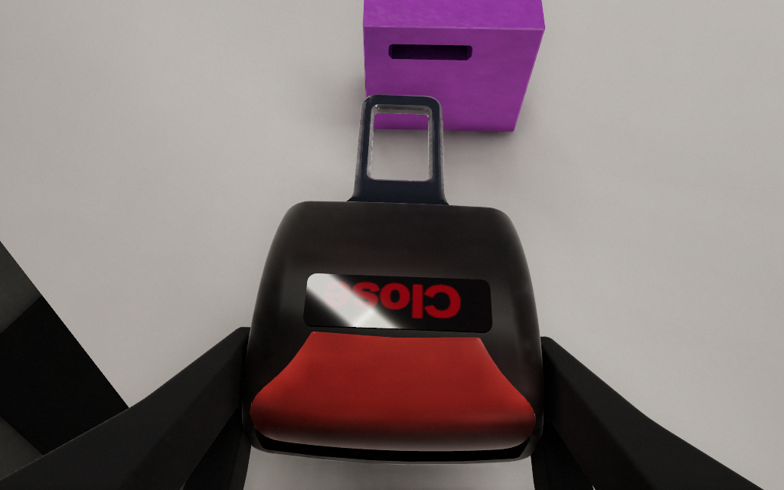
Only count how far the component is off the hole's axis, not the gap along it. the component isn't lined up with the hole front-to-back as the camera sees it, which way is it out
forward, toward the camera
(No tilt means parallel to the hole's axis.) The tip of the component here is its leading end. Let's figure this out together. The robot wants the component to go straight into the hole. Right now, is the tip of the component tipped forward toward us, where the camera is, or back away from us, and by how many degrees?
Back away from us, 9 degrees.
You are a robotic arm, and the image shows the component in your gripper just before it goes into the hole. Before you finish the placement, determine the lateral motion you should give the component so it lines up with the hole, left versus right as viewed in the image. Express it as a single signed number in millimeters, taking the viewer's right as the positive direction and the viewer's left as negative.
+7.4 mm
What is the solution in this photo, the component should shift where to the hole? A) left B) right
B
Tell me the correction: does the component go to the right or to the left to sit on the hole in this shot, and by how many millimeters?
To the right, 7.4 millimeters
